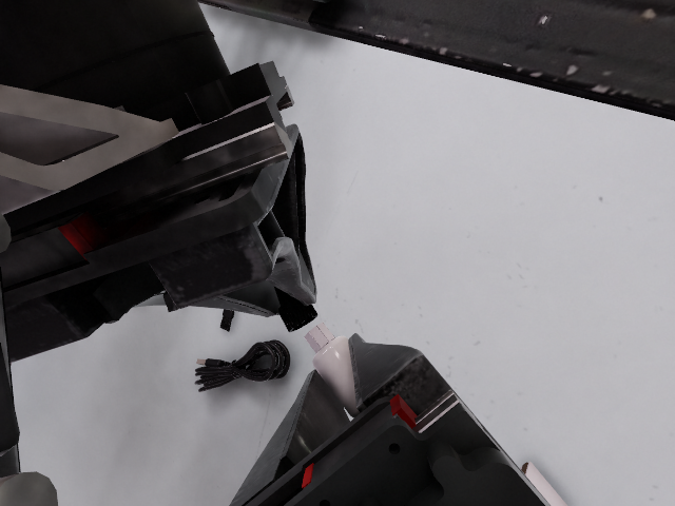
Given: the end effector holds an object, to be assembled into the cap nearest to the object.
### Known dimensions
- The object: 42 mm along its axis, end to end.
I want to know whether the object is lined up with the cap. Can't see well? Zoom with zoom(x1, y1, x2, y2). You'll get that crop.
zoom(260, 290, 390, 420)
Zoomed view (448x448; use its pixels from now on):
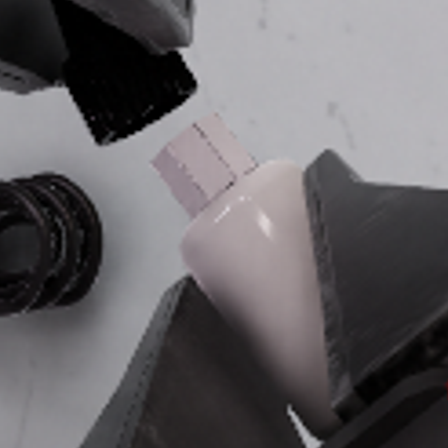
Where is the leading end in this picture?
x=184, y=139
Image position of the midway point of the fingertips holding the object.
x=326, y=293
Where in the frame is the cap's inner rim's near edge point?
x=146, y=112
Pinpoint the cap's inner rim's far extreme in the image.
x=153, y=122
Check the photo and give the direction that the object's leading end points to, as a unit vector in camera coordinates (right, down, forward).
[-0.62, -0.72, 0.30]
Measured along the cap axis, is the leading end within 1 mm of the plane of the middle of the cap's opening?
no
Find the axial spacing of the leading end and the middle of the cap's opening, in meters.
0.0051
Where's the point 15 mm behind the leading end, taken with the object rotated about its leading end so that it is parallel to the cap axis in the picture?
x=240, y=237
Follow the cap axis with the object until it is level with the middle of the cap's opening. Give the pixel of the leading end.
x=166, y=107
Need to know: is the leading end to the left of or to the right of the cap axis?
right
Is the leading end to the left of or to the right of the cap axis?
right
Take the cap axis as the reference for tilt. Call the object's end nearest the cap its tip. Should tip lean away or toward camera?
toward
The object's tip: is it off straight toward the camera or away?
Away, by 5.4°.
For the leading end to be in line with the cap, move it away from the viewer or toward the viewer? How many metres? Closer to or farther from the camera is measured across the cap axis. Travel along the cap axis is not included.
Can't tell exactly from this view: probably between 0.0110 m toward and 0.0050 m away. I'd look again from closer, or from another side.
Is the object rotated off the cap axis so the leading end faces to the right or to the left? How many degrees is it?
7.8 deg left
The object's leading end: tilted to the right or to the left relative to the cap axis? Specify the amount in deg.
7.8 deg left
